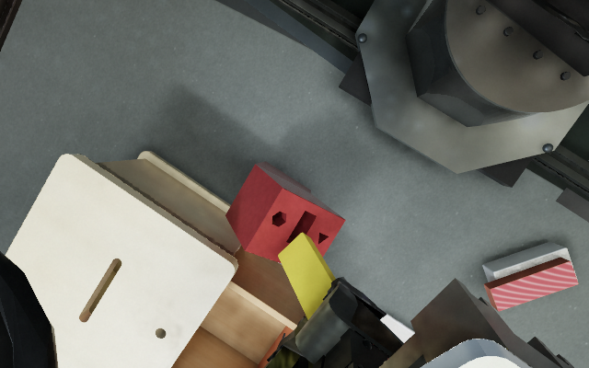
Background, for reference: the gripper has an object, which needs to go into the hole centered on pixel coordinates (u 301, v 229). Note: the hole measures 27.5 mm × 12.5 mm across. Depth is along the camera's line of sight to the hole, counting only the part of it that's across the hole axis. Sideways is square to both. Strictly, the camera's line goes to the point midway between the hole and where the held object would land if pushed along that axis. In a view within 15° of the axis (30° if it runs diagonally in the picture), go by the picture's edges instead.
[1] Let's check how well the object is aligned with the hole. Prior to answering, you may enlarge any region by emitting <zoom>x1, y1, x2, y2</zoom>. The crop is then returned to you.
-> <zoom>240, 180, 400, 340</zoom>
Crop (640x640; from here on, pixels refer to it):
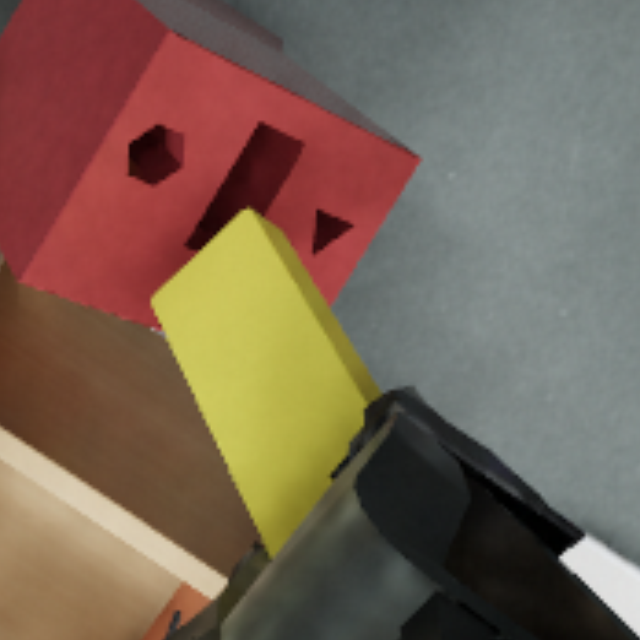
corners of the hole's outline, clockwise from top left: [259, 120], [308, 144], [233, 266], [183, 246]
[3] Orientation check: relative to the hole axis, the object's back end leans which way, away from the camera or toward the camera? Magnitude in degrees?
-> away, 9°
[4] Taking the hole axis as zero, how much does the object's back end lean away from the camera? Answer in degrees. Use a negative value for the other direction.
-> 9
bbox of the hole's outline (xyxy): [183, 120, 308, 266]
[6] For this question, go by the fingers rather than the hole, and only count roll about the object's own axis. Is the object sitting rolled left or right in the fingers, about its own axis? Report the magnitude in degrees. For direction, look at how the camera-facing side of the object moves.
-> right, 11°
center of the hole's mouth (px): [246, 194]
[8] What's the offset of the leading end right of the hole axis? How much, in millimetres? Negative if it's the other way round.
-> -13
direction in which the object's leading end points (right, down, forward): [-0.38, -0.53, 0.76]
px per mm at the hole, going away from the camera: 4.2
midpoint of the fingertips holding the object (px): [343, 486]
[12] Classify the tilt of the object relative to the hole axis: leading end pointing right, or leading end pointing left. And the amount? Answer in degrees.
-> right, 9°
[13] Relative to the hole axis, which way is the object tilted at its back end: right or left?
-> left
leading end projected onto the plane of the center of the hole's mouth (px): [193, 236]
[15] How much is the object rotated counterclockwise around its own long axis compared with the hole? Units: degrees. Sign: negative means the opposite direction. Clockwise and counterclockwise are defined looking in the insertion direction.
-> -10
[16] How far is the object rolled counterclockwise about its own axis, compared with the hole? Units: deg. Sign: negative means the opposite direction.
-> -10
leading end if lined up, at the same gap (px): [268, 217]
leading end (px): [213, 261]
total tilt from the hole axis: 13°
